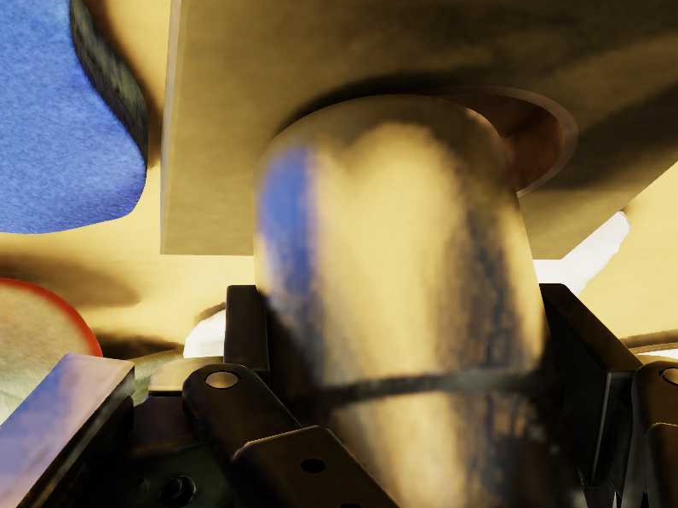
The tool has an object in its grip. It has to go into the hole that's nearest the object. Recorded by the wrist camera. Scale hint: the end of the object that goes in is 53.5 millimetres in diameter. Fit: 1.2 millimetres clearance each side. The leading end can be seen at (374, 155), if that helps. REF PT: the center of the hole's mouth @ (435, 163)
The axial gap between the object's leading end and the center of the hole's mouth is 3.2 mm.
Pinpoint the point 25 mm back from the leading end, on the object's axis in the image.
(388, 263)
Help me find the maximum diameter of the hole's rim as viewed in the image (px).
255 px
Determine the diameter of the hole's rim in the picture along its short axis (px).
118 px
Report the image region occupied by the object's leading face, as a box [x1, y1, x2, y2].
[260, 88, 490, 208]
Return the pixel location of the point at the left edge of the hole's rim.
(313, 181)
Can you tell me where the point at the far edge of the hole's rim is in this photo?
(439, 215)
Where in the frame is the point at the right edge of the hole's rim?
(564, 145)
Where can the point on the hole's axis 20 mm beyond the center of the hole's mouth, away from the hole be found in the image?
(448, 244)
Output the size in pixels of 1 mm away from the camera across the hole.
2.1
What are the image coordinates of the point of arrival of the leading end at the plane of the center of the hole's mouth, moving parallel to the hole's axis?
(372, 142)
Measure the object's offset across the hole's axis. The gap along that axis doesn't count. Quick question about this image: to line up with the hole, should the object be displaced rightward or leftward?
It should be displaced rightward.
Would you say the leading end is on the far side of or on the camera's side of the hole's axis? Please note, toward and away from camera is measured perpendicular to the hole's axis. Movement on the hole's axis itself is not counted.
Camera's side
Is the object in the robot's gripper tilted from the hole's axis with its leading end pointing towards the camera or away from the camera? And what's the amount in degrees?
Away, 1°
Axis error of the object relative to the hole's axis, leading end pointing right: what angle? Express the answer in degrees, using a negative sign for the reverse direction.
-1
